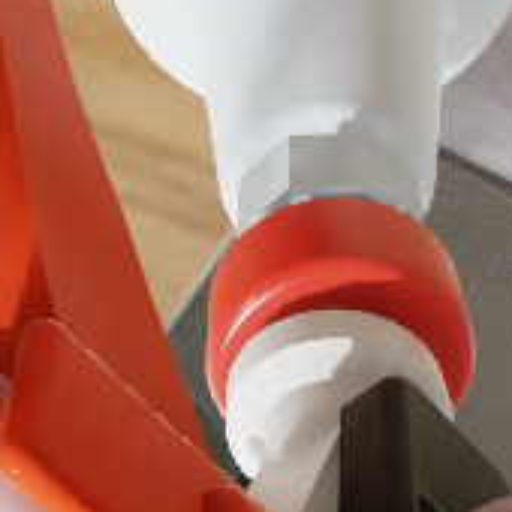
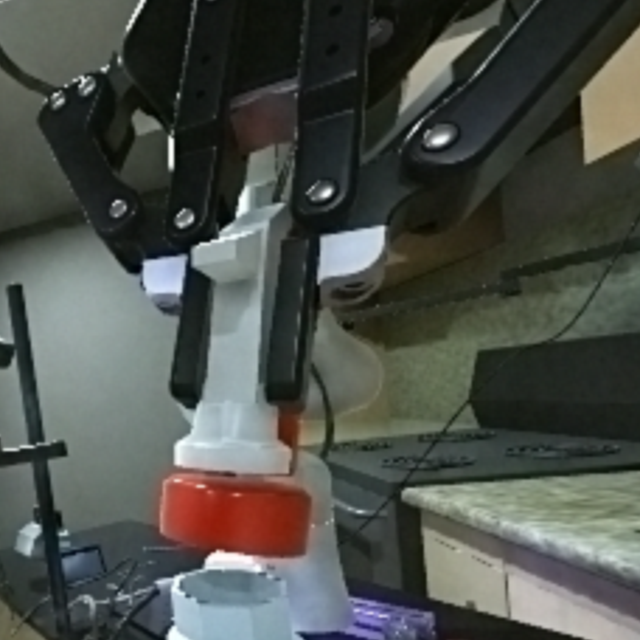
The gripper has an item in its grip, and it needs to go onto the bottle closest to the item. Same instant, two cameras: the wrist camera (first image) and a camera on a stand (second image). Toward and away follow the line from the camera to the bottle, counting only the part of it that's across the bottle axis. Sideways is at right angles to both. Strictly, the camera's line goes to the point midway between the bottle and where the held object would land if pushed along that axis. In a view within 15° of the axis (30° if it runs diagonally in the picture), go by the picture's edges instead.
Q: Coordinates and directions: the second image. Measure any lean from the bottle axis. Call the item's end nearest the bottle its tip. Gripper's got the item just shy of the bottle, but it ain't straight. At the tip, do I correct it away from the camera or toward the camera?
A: Away

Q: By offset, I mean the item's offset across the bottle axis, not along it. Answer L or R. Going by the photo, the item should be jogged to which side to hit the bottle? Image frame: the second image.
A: L

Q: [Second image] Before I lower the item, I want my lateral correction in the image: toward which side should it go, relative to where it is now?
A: The left.

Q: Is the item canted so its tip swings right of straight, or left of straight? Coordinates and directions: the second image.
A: Left

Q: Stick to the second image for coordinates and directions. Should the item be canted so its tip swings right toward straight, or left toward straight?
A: Right

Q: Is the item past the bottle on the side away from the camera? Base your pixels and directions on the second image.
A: Yes

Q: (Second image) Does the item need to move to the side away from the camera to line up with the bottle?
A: No

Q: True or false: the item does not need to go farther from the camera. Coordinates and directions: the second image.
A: True
